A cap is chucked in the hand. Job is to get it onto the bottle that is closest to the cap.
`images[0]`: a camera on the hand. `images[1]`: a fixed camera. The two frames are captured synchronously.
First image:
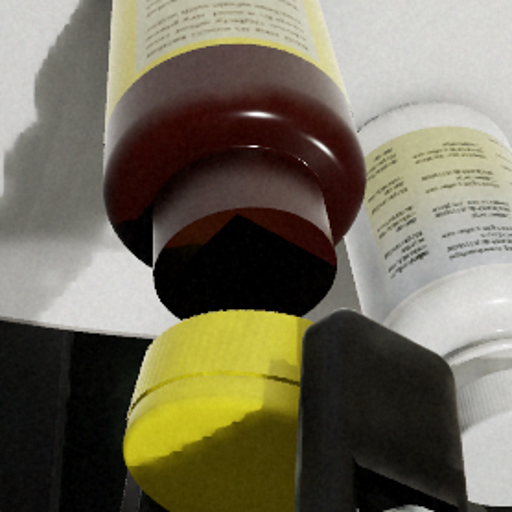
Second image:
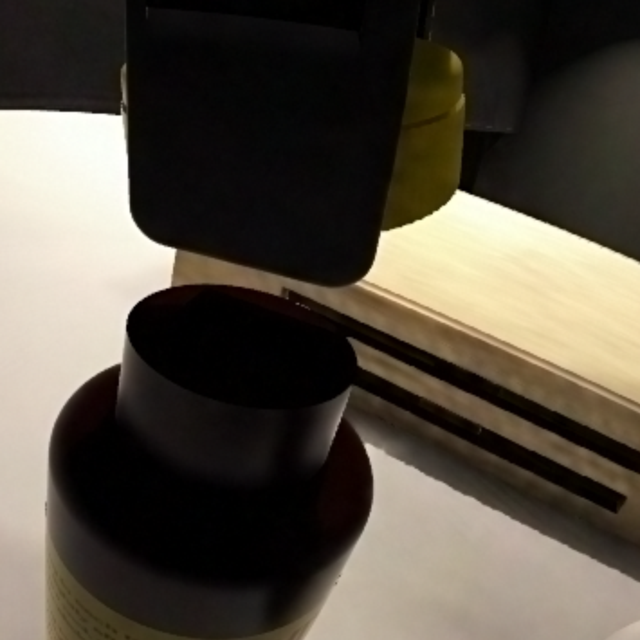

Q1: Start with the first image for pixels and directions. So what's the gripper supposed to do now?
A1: Tilt the cap's rear end 15 degrees right, pivoting on its leading end. Shift the cap 2 mm left. Then guide it straight on.
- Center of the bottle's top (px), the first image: (245, 274)
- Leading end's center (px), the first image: (271, 392)
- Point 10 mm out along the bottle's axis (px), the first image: (251, 320)
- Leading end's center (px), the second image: (294, 165)
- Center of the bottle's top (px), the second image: (244, 336)
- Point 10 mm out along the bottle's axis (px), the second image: (259, 270)
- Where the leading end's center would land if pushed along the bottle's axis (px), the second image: (256, 336)
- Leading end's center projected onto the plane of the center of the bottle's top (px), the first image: (256, 272)

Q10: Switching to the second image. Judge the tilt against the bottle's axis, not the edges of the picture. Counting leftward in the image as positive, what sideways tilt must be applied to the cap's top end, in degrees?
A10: -12°

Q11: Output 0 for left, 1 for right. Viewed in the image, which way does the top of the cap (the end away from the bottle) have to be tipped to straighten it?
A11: 1
